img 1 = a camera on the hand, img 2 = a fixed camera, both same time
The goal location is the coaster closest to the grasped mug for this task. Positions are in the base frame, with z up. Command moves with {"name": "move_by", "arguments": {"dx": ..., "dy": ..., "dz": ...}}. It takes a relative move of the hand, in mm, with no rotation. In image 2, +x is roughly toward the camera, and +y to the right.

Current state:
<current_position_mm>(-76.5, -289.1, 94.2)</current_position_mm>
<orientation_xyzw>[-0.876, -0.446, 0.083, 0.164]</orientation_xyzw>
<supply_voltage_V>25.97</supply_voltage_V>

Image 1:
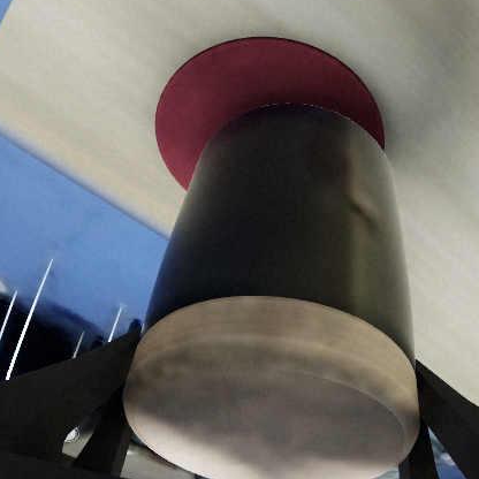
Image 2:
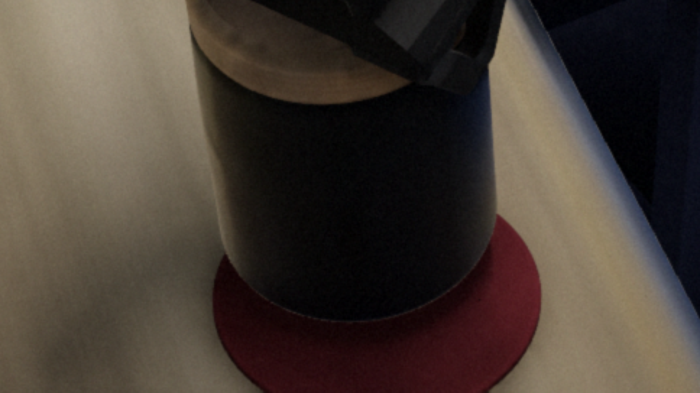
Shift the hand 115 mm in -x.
{"name": "move_by", "arguments": {"dx": -115.0, "dy": 0.0, "dz": 0.0}}
